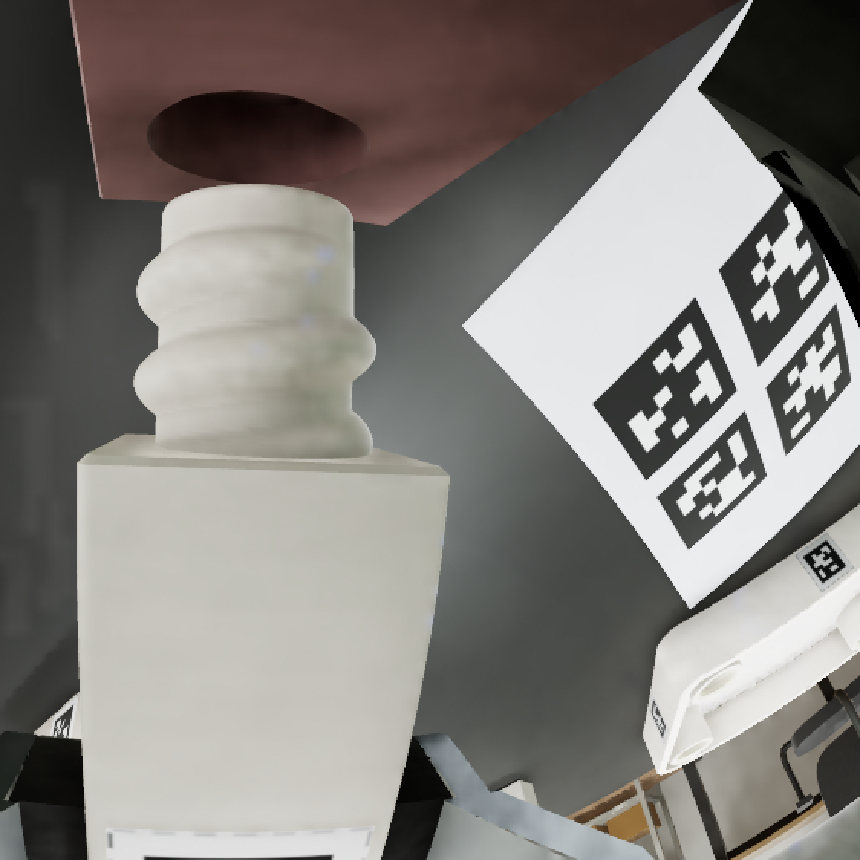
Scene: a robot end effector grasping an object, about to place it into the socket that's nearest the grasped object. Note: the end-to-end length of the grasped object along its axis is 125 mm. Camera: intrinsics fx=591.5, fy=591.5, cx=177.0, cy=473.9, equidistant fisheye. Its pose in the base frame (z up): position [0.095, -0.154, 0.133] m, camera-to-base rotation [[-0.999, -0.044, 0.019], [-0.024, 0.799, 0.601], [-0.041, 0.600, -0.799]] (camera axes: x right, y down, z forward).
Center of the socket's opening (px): (260,144)
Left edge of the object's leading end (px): (163,214)
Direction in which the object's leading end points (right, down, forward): [0.03, -0.99, -0.13]
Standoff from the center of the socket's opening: 10.1 mm
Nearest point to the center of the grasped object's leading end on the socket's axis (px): (259,222)
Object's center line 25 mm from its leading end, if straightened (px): (249,446)
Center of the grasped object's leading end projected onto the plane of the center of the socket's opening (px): (258,133)
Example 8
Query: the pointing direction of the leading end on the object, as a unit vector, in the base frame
[0.01, -0.87, -0.50]
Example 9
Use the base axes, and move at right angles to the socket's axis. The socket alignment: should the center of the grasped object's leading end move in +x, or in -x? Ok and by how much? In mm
0.5 mm -x
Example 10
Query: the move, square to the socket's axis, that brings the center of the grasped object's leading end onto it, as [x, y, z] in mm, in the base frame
[-0.5, 1.4, -2.3]
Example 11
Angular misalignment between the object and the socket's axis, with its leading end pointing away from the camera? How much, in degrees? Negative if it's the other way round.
-1
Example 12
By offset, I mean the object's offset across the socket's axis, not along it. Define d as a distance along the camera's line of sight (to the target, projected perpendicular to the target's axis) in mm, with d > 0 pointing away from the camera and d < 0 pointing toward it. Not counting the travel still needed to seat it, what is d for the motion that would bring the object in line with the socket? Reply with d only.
2.7
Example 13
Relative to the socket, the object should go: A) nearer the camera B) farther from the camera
B
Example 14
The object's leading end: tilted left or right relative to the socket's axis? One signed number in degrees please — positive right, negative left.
-1
